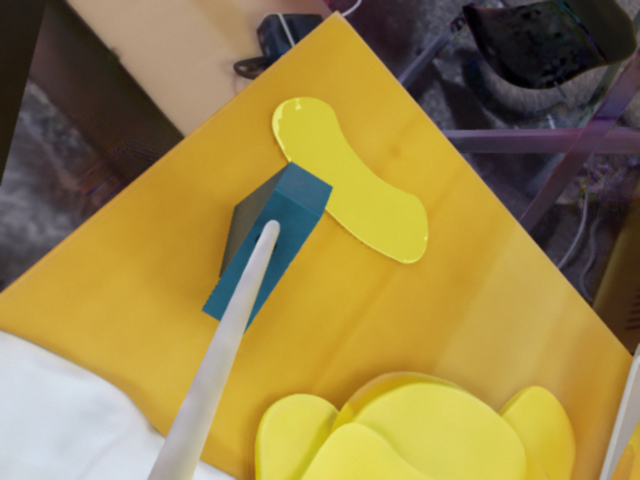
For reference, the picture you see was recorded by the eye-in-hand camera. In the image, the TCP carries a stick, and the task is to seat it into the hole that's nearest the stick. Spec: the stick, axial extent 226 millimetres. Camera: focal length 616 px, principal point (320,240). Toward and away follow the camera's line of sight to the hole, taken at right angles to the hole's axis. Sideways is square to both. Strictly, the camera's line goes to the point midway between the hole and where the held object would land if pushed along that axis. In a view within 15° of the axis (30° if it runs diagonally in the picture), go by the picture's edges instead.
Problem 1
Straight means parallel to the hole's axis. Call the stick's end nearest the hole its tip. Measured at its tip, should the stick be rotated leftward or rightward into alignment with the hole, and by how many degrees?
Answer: Rightward, 2.8°
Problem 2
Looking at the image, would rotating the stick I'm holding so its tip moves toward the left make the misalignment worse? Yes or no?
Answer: Yes
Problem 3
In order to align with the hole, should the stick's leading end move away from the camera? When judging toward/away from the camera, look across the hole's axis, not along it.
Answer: yes
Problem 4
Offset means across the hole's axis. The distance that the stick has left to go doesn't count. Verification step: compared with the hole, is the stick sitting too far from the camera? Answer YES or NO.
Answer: NO
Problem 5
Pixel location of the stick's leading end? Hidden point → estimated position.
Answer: (274,224)
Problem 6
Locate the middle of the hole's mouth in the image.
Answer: (265,243)
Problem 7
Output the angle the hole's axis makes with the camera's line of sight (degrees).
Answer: 29.6 deg
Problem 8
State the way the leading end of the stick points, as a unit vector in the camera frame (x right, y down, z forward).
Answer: [0.10, -0.44, 0.89]
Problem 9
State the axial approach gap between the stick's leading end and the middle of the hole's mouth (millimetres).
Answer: 1.9 mm
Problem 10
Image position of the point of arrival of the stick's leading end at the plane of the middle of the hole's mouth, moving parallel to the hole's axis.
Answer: (275,222)
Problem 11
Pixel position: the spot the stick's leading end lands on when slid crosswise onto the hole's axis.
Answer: (264,246)
